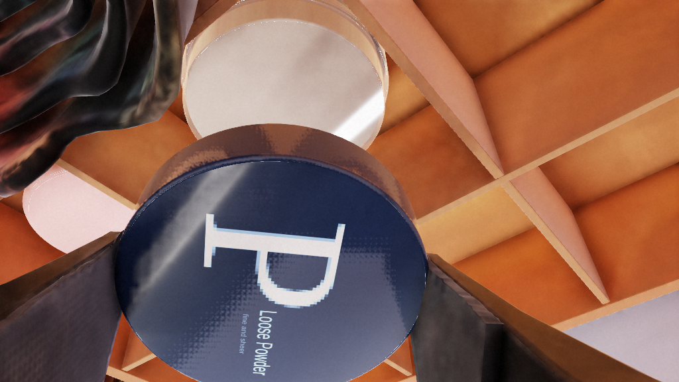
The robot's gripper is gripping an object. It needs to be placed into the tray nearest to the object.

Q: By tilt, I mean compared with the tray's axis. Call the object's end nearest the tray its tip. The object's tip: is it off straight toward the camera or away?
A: Away, by 15°.

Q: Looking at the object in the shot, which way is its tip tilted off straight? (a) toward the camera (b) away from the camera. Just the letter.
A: b

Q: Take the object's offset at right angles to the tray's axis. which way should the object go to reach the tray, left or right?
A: right
